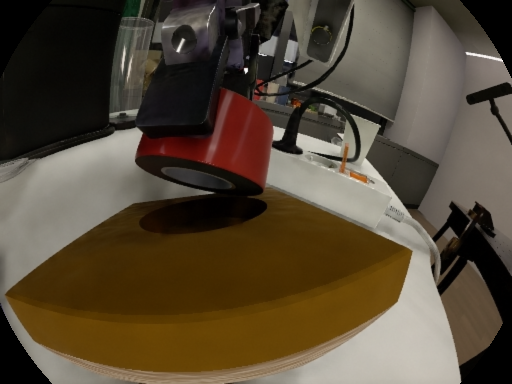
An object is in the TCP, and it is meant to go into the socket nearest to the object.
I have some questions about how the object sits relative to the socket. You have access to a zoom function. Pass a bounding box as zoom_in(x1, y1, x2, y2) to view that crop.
zoom_in(80, 80, 310, 310)
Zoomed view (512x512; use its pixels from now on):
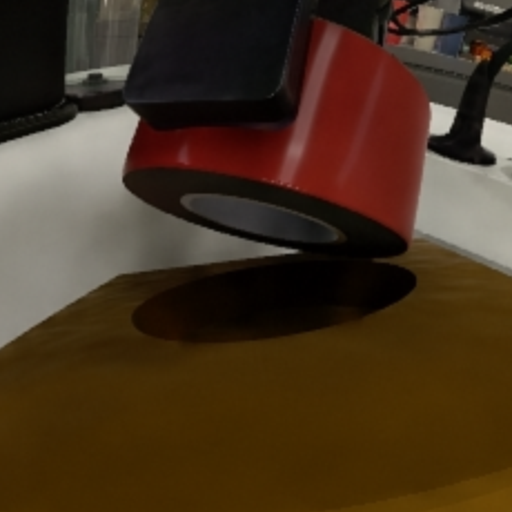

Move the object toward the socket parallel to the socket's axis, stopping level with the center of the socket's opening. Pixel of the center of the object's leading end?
(272, 294)

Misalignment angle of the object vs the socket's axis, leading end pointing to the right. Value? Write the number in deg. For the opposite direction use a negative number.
-20

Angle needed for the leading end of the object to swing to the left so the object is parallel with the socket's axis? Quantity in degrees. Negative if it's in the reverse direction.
-20

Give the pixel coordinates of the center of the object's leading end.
(262, 222)

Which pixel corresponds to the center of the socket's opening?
(272, 289)

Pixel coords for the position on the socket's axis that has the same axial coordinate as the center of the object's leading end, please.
(263, 221)

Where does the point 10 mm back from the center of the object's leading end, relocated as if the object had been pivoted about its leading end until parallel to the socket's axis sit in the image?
(256, 165)

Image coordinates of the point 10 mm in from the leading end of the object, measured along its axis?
(276, 169)

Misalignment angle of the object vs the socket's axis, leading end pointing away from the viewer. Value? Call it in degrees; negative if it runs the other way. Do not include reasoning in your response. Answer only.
-16

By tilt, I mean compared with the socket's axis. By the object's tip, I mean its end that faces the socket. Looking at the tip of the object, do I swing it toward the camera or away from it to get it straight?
Away

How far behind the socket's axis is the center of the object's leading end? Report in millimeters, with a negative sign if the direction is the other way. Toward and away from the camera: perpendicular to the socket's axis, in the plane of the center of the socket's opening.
-3.2

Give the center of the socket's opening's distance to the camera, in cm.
8.1 cm

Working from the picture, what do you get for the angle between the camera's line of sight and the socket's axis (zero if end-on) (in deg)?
76 degrees
